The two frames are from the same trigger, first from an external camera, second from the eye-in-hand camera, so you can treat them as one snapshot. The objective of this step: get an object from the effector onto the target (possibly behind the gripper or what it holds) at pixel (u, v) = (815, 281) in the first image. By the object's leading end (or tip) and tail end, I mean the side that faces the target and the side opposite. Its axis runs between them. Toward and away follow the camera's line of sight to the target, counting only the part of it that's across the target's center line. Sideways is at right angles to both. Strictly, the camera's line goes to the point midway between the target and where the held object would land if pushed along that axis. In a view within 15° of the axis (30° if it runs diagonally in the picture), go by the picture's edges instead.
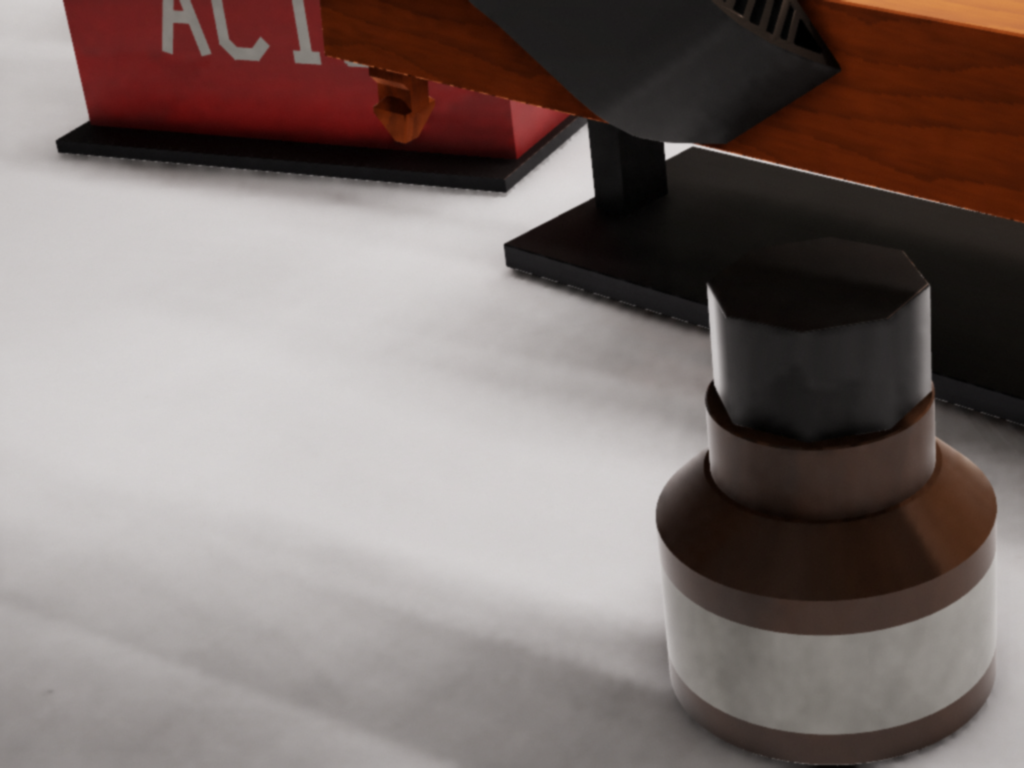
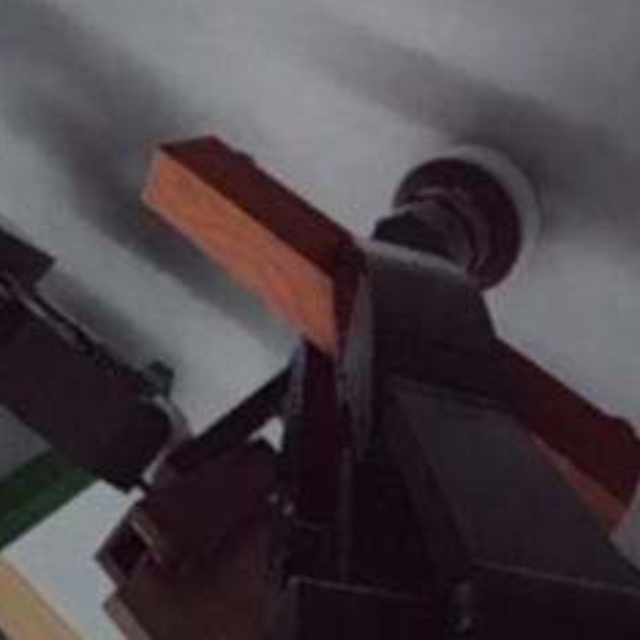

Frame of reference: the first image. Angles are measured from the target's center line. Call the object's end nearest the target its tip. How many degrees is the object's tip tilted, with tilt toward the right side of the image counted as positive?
-4°
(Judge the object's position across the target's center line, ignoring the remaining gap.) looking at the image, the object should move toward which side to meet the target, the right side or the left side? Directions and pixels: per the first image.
the right side
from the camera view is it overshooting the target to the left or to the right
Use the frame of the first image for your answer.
to the left
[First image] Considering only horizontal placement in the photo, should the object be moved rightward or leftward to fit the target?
It should be moved rightward.
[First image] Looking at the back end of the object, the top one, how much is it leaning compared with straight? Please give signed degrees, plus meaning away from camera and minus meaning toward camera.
-2°
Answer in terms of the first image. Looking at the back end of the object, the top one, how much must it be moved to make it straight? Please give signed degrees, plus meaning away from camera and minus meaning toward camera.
+2°
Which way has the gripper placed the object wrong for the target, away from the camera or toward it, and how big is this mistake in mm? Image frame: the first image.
Away from the camera, 2.1 mm.
